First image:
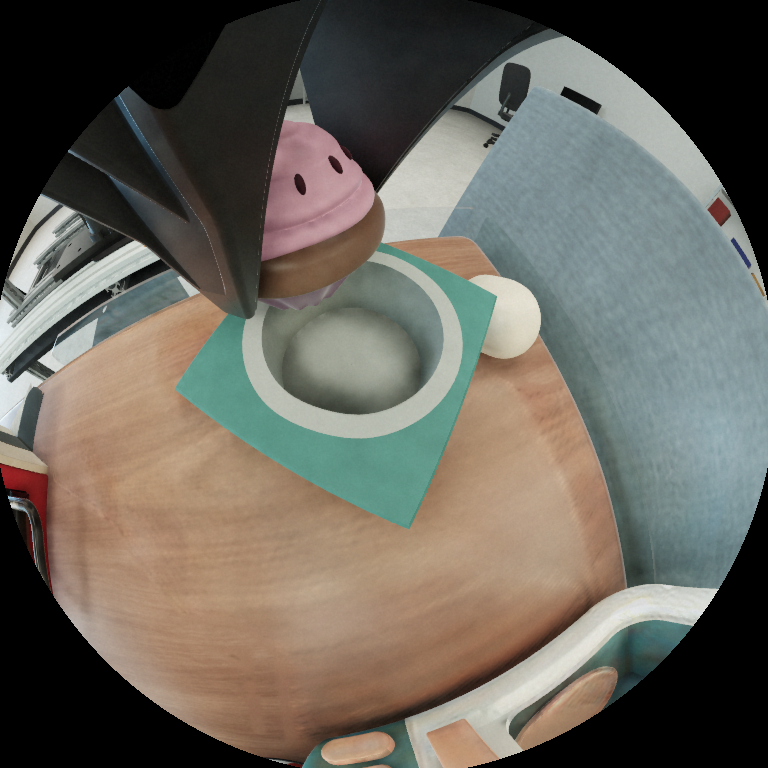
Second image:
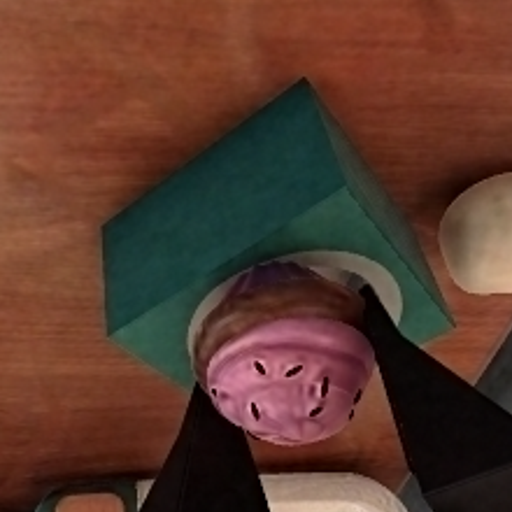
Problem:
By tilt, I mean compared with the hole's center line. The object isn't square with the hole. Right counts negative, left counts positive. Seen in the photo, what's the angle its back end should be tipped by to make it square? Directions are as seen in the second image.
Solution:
-2°
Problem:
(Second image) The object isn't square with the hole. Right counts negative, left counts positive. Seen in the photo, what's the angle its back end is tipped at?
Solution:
2°
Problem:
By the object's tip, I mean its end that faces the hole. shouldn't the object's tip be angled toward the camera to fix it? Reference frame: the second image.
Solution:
yes
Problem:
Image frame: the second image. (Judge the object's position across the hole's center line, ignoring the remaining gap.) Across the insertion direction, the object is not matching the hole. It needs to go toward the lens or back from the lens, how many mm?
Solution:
Back from the lens, 23.3 mm.
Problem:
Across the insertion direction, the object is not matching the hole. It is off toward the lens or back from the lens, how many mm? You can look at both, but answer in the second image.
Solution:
Toward the lens, 23.3 mm.
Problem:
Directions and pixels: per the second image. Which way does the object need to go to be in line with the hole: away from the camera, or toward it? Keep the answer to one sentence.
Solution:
It needs to go away from the camera.
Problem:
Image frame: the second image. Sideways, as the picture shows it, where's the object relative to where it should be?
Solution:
Too far left
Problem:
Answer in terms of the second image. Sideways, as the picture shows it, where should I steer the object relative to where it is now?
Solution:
Further right
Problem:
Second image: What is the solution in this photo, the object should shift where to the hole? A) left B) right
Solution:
B
